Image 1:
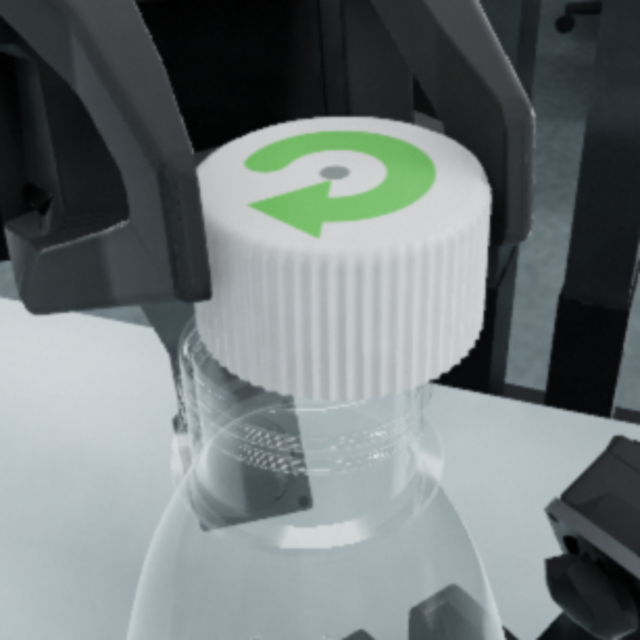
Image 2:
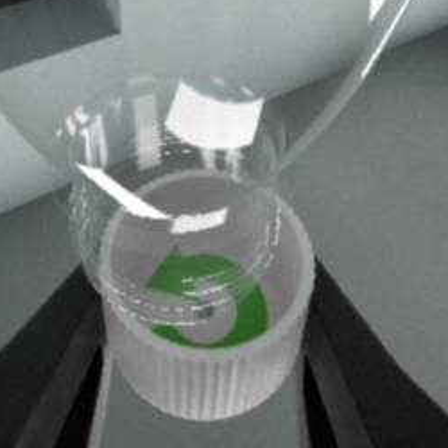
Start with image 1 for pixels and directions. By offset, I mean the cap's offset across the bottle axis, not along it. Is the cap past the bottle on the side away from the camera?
Yes
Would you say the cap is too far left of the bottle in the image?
No
